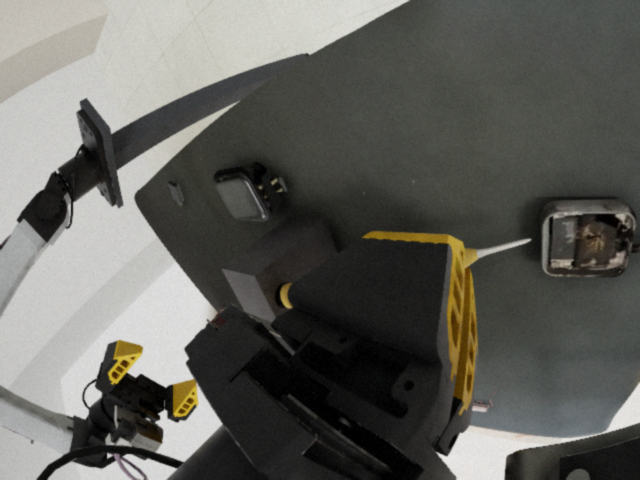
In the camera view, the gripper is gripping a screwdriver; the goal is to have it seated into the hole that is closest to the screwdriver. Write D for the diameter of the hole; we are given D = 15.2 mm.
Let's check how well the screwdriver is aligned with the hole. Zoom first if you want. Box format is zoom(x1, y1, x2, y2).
zoom(220, 230, 320, 330)
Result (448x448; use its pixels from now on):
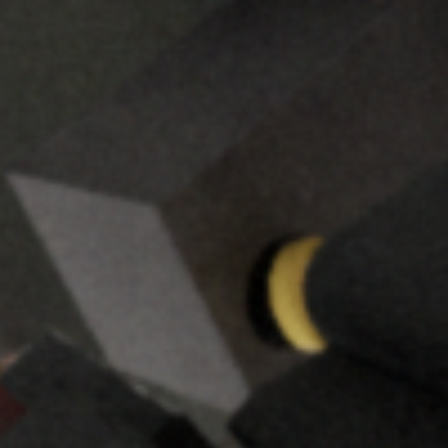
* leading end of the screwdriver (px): (300, 297)
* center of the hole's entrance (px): (290, 291)
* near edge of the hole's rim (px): (248, 280)
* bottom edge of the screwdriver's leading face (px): (300, 352)
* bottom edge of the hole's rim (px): (275, 348)
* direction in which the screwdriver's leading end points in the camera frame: [-0.83, 0.25, 0.49]
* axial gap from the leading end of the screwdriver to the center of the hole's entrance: 4.7 mm
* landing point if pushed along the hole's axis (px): (274, 290)
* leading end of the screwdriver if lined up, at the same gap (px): (315, 297)
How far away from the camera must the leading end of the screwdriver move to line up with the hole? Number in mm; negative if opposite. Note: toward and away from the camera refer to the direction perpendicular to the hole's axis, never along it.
2.7
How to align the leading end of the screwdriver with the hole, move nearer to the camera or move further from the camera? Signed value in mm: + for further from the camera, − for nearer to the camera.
2.7
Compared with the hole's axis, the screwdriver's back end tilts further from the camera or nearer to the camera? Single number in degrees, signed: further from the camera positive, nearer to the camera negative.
4
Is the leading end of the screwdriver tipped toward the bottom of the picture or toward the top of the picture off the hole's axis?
down
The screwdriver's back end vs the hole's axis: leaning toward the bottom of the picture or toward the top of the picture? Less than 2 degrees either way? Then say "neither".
up
